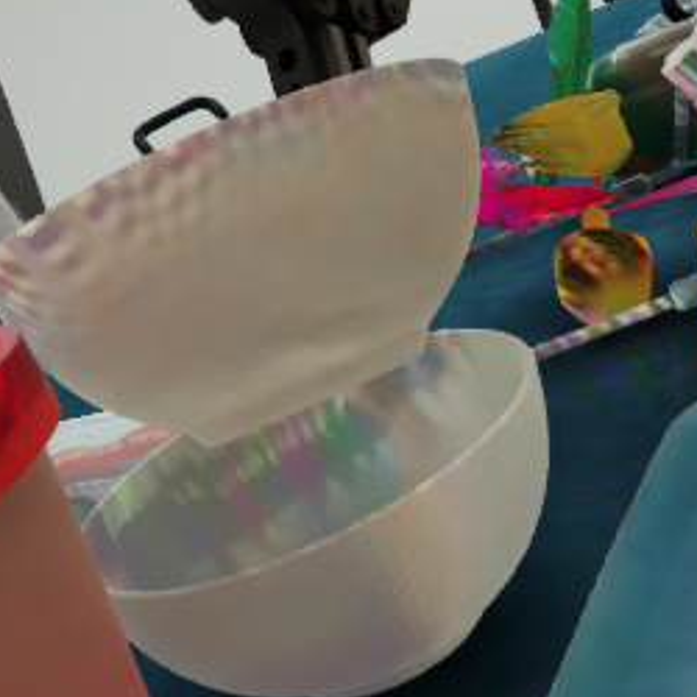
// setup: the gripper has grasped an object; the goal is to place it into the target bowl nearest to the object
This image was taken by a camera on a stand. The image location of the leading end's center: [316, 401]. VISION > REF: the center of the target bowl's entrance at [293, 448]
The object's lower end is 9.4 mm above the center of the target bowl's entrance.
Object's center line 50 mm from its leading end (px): [226, 208]
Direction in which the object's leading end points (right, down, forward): [0.42, 0.91, 0.03]
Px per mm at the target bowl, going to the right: 4.2
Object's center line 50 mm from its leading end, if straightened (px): [224, 208]
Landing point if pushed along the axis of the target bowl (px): [332, 435]
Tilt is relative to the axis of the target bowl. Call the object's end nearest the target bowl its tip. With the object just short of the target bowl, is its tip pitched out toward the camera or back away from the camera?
Out toward the camera
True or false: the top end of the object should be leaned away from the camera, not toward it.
False
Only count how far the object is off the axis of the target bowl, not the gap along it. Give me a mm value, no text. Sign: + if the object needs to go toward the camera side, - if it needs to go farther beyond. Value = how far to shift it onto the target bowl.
-4.1
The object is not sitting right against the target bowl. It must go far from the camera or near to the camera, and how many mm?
Far from the camera, by 4.1 mm.
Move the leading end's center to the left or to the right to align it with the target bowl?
Left
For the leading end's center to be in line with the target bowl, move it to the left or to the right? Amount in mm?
Left, 9.8 mm
